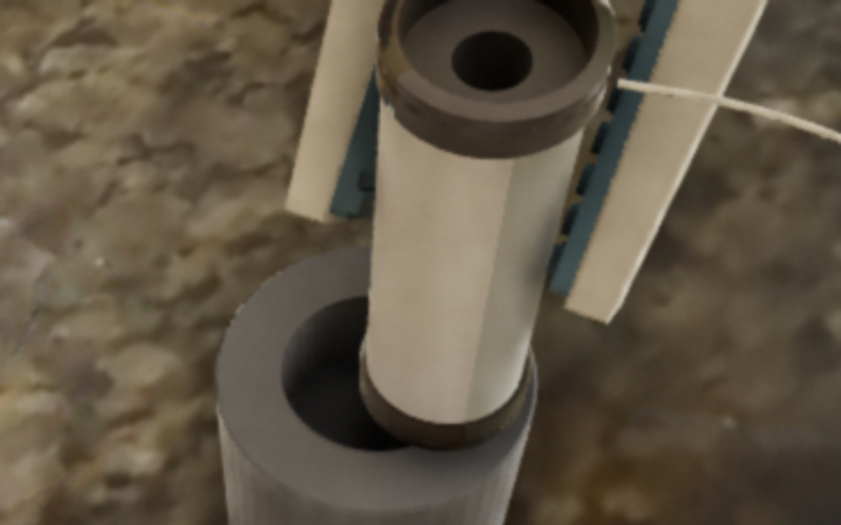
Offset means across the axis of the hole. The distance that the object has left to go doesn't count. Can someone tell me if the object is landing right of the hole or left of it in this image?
It's landing right of it.
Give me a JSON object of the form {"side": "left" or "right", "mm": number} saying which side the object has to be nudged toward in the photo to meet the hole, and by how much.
{"side": "left", "mm": 8.3}
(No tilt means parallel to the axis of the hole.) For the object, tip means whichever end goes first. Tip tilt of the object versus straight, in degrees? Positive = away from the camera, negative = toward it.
+2°
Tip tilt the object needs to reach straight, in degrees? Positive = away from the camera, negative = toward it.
-2°
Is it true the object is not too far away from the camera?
Yes
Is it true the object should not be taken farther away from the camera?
No
